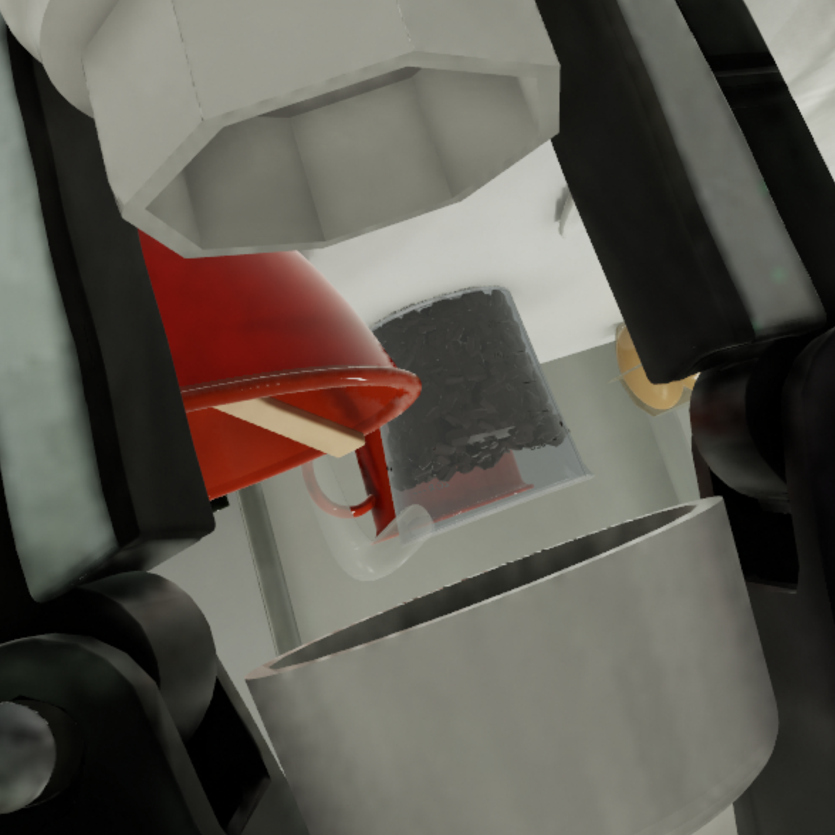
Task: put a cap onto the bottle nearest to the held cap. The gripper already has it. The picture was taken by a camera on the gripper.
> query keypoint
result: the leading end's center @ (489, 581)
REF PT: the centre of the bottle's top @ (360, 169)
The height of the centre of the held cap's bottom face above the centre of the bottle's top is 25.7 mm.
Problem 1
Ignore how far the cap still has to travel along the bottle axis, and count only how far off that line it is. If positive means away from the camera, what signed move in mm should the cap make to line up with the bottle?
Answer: -13.6 mm
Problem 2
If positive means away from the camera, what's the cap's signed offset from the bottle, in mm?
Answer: +13.6 mm
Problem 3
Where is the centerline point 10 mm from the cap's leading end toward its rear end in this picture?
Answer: (540, 740)
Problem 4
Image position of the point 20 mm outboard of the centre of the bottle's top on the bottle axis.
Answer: (460, 490)
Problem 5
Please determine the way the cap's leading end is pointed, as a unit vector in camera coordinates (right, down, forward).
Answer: [-0.33, -0.90, 0.30]
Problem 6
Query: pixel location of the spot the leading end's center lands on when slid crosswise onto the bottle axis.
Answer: (493, 595)
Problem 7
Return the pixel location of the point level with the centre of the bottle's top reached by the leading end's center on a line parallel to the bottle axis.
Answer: (379, 231)
